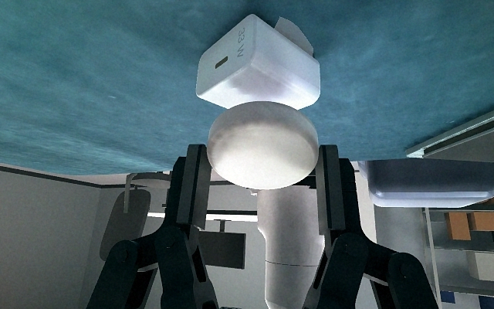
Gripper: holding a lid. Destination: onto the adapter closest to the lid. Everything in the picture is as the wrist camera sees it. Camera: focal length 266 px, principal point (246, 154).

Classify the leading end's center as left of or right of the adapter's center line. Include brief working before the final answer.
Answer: Leading end at (262, 142), adapter at (256, 100)
Gap along the axis ≈ 26.4 mm
Pushed straight on, it lands at (263, 96)
Its miss has a component of 7.2 px right
Scale that way ≈ 1.81 px/mm
Offset = 7.2 / 1.81 = 4.0 mm
=> Right
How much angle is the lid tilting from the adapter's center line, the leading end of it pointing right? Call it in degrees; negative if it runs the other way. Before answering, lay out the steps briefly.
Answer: Leading end at (262, 142)
10 mm back along its center line: (261, 158)
If it were straight, that would be at (261, 161)
The difference has a component of 0.2 px left
At about 2.01 px/mm, that's 0.2 / 2.01 = 0.1 mm
Its rear end leans asin(0.1 / 10) = 1° that way, so its leading end points right
=> 1
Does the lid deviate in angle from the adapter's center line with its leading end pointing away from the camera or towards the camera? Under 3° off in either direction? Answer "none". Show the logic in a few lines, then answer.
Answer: If it were straight, the lid would be seen about 72° from end-on
It's seen about 48° from end-on
Its rear end leans 72 - 48 = 24° towards the camera, so its leading end points away from the camera
=> Away
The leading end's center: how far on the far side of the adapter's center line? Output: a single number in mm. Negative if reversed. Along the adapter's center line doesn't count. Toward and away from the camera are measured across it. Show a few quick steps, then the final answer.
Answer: Leading end at (262, 142), adapter at (256, 100)
Gap along the axis ≈ 26.4 mm
Pushed straight on, it lands at (263, 96)
Its miss has a component of 4.5 px towards the camera
Scale that way ≈ 0.86 px/mm
Offset = 4.5 / 0.86 = 5.2 mm
=> -5.2
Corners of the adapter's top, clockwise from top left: (196, 98), (248, 64), (317, 103), (262, 124)
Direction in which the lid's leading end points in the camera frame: [0.07, -0.77, 0.63]
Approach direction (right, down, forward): [0.05, -0.96, 0.27]
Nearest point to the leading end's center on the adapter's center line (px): (254, 145)
